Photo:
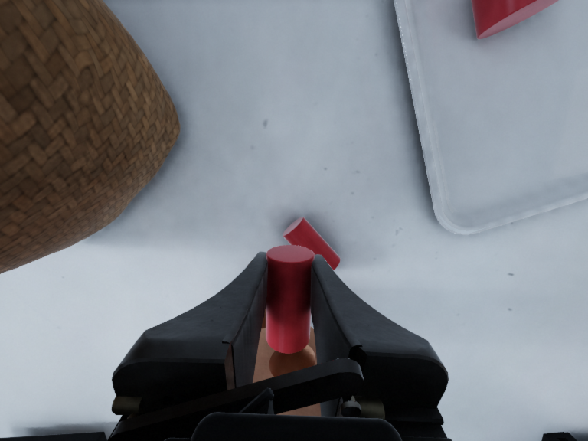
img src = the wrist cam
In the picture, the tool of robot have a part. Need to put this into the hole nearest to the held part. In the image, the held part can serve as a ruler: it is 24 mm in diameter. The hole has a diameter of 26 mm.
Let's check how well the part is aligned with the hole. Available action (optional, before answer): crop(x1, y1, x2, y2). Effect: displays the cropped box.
crop(200, 220, 390, 410)
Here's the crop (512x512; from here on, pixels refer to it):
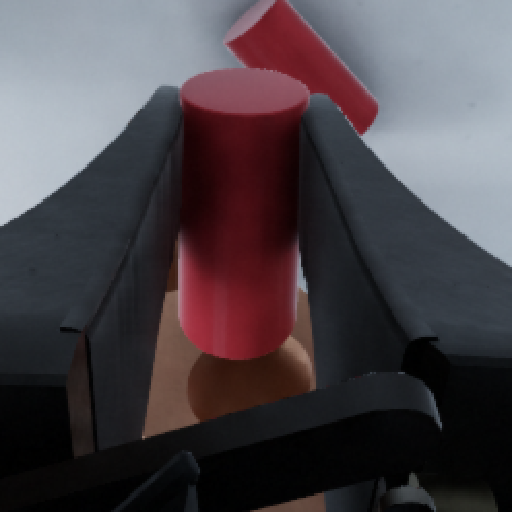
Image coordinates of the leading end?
(237, 313)
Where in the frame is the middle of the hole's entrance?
(249, 376)
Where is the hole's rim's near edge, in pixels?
(259, 433)
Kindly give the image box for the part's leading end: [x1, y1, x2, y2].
[178, 273, 296, 361]
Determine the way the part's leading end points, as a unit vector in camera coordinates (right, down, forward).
[-0.03, 0.97, 0.23]
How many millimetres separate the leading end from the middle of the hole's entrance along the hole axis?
14.1 mm
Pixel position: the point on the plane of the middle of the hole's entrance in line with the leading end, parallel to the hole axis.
(248, 369)
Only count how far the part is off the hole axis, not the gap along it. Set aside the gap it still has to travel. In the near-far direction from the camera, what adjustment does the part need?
Move it nearer the camera.
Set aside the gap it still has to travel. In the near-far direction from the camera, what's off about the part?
It's too far from the camera.
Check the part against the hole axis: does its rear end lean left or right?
right
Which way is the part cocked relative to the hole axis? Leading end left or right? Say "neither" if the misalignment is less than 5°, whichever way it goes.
left
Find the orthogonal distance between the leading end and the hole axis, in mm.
1.8 mm
